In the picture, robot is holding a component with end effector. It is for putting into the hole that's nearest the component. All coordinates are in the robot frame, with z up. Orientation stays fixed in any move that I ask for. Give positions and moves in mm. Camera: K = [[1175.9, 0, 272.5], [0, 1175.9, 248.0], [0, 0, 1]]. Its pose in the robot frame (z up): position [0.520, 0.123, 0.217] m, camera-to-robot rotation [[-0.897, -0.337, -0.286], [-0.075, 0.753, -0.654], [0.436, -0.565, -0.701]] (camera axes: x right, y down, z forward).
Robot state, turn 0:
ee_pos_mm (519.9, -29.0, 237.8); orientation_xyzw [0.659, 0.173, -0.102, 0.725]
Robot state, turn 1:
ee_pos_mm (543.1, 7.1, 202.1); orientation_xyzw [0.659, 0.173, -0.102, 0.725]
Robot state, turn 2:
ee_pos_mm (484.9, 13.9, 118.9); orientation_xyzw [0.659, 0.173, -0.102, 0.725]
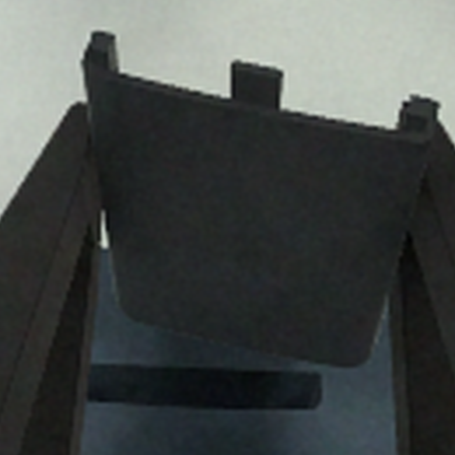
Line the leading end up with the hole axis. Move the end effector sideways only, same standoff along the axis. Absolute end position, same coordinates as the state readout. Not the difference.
(489.6, 16.4, 117.0)
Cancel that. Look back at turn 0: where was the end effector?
(519.9, -29.0, 237.8)
